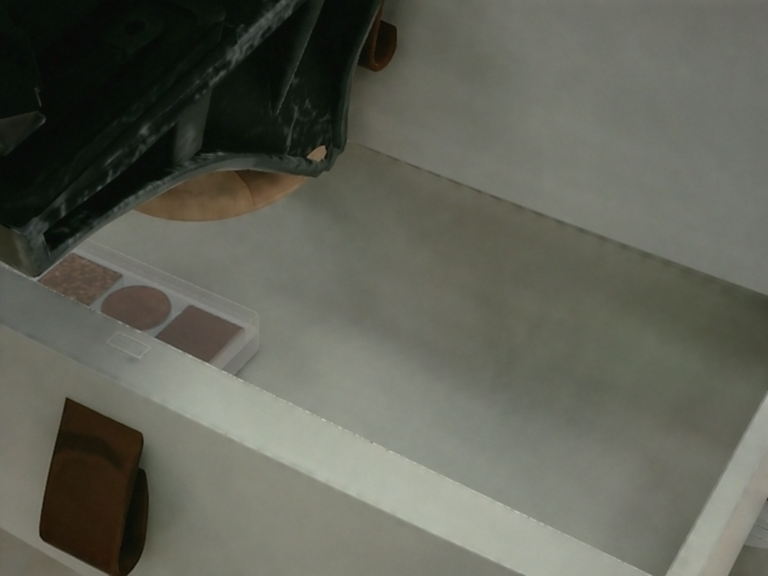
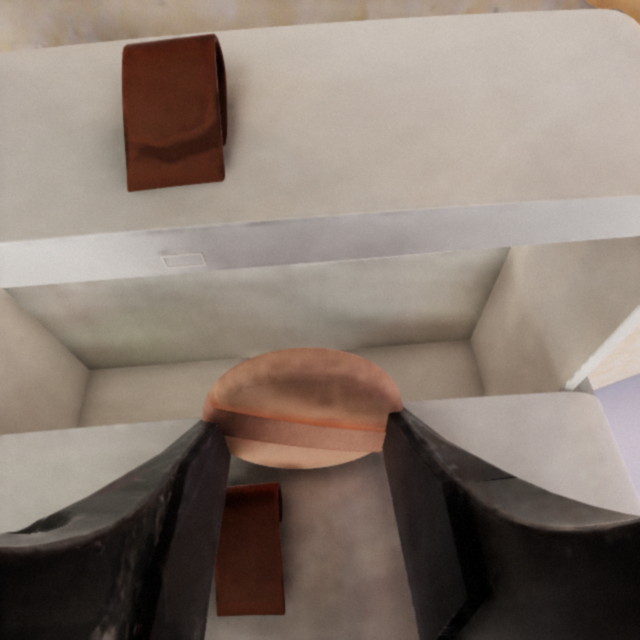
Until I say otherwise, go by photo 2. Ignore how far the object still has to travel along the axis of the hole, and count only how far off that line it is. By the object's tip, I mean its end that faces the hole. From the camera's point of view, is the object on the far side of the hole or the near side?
The far side
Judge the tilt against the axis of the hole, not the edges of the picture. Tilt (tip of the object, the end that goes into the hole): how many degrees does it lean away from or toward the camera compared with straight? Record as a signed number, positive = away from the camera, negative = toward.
9°
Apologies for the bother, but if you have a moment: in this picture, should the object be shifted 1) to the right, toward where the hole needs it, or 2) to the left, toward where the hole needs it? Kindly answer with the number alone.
2
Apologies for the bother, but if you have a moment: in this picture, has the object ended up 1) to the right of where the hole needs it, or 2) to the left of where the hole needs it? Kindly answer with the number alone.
1
